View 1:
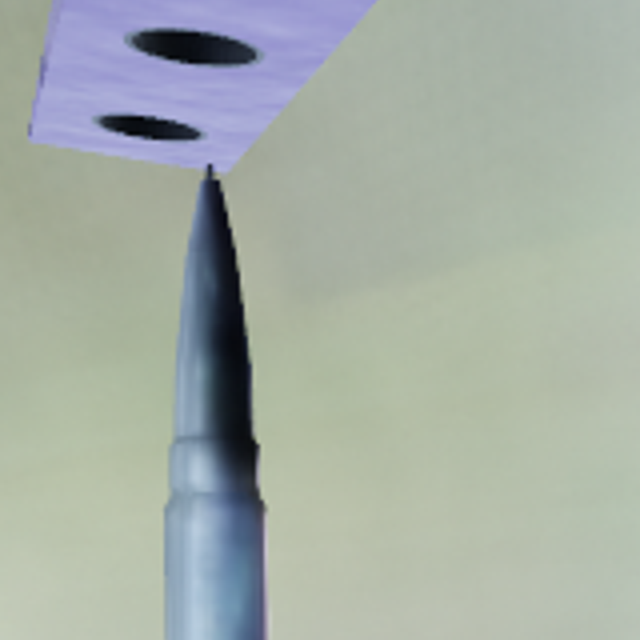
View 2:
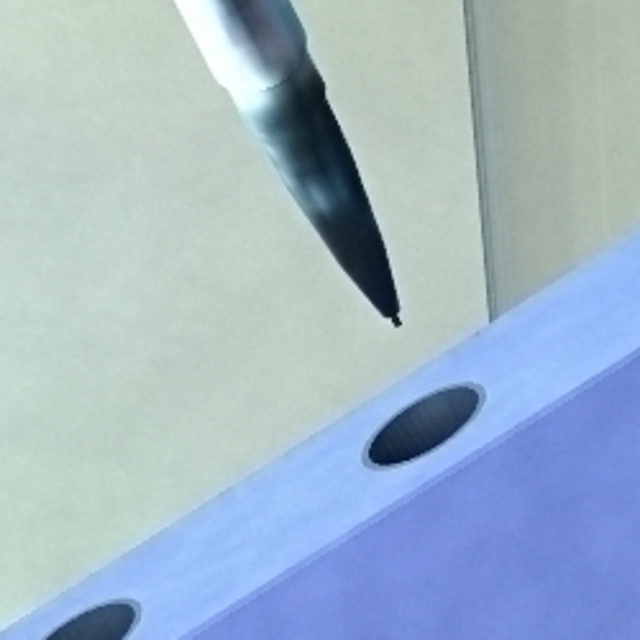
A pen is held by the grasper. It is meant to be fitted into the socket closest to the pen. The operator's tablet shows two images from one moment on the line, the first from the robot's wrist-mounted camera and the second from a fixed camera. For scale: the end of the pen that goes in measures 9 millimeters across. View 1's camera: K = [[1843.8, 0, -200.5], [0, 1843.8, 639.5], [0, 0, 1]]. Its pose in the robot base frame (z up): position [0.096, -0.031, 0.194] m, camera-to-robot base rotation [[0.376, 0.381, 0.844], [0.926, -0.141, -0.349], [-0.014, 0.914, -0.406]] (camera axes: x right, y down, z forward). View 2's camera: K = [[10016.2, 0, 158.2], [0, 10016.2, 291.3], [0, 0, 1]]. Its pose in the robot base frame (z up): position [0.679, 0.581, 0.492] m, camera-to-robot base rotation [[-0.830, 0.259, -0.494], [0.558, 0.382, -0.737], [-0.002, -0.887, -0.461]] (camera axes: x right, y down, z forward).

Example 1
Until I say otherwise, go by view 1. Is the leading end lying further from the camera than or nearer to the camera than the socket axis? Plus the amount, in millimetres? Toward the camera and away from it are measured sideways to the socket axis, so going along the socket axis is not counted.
2.4 mm nearer

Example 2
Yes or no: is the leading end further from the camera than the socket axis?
no

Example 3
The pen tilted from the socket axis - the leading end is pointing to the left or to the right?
left

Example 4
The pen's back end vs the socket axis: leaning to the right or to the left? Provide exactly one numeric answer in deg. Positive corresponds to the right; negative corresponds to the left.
11
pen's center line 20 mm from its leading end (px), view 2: (308, 148)
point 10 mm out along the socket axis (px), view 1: (172, 159)

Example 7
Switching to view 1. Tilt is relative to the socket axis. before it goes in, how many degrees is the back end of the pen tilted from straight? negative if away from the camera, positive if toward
+3°

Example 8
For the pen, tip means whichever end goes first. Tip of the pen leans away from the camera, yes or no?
Yes
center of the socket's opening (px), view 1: (193, 48)
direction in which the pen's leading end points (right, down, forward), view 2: [0.40, 0.76, 0.52]
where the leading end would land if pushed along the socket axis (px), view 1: (232, 46)
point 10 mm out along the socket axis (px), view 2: (367, 335)
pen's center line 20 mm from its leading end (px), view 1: (212, 389)
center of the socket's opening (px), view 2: (423, 426)
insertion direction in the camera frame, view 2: [0.50, 0.79, 0.35]
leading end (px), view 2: (398, 324)
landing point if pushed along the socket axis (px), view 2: (457, 420)
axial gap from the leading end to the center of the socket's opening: 10.5 mm
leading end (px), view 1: (209, 165)

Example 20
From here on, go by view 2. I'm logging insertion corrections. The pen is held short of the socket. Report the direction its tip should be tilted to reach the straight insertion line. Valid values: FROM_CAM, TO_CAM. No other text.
TO_CAM

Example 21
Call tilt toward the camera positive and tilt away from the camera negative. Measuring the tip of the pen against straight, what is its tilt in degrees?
-11°

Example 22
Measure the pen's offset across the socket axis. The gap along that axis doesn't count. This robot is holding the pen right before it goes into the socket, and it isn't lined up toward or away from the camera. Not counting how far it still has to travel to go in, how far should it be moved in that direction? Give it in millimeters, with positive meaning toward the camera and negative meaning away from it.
-3.0 mm
